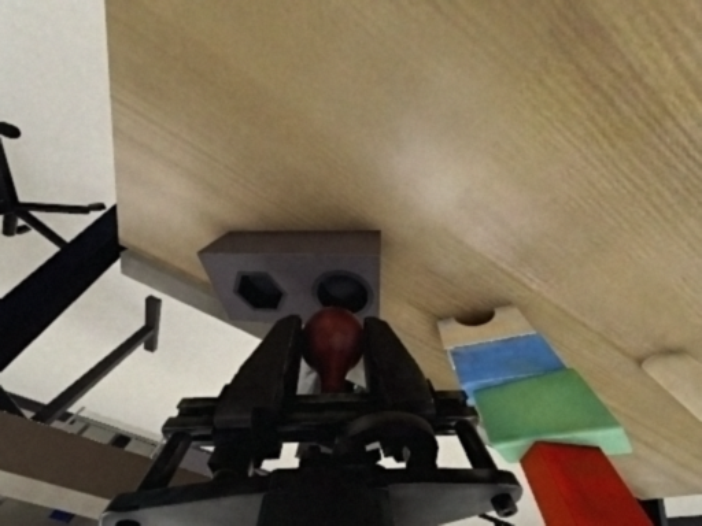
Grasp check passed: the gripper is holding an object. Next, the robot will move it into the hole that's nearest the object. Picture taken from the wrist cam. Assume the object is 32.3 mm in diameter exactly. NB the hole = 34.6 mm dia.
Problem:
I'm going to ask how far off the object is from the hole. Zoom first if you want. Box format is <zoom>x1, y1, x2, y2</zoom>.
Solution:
<zoom>210, 240, 450, 480</zoom>
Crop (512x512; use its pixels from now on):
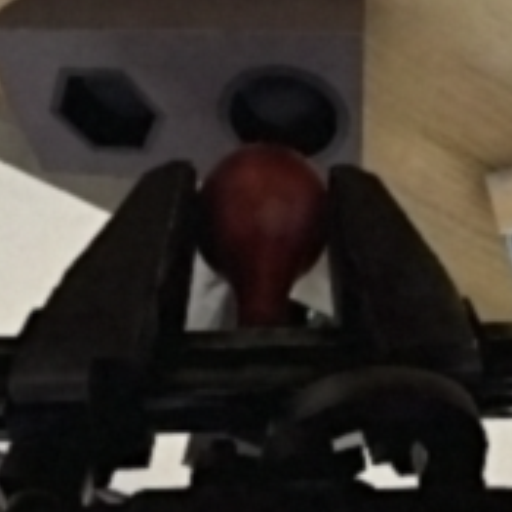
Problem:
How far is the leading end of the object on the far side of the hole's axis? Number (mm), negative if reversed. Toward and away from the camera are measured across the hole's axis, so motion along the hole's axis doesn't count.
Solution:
-3.0
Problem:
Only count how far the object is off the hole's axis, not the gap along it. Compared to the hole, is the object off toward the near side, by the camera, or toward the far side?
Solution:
Toward the near side, 3.0 mm.
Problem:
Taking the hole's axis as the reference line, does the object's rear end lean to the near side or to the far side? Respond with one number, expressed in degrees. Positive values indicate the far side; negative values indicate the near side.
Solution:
-11
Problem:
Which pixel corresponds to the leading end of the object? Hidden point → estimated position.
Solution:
(263, 188)
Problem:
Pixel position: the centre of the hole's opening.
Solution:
(282, 120)
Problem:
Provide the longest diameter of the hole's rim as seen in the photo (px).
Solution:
110
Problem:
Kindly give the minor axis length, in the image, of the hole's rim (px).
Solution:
83
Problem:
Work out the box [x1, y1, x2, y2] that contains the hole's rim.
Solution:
[228, 75, 337, 160]
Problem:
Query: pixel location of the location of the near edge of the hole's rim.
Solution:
(293, 77)
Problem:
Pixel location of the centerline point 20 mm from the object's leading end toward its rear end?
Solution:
(262, 250)
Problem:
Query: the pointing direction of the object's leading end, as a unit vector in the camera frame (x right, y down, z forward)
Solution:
[-0.07, -0.38, 0.92]
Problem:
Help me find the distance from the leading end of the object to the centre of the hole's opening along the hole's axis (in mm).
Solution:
29.9
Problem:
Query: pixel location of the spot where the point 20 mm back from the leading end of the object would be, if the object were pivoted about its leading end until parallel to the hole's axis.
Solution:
(245, 259)
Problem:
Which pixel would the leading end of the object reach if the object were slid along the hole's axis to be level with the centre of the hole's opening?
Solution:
(282, 112)
